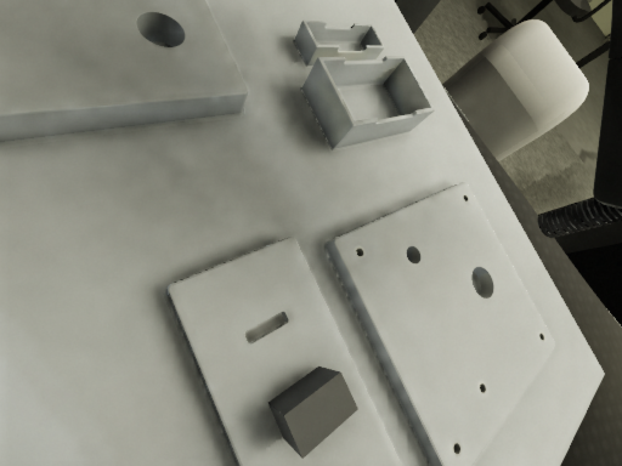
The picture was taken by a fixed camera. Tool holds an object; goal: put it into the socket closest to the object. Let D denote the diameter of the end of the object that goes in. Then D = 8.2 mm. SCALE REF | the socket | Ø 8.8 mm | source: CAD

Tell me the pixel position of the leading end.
(545, 226)
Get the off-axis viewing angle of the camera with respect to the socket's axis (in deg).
47
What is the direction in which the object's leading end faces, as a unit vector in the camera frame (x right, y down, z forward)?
[-0.41, 0.30, 0.86]
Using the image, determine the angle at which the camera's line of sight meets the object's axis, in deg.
67
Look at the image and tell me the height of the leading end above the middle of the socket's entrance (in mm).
54.9
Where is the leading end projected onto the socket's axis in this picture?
(537, 216)
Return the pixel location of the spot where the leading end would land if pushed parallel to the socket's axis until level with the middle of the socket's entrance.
(419, 261)
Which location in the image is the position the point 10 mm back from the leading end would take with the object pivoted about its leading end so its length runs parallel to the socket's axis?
(583, 216)
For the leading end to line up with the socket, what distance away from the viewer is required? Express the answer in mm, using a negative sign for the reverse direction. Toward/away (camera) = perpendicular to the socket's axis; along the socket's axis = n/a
-2.2
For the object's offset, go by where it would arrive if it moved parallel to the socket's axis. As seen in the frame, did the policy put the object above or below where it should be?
Below
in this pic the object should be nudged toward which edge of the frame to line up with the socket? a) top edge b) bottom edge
a
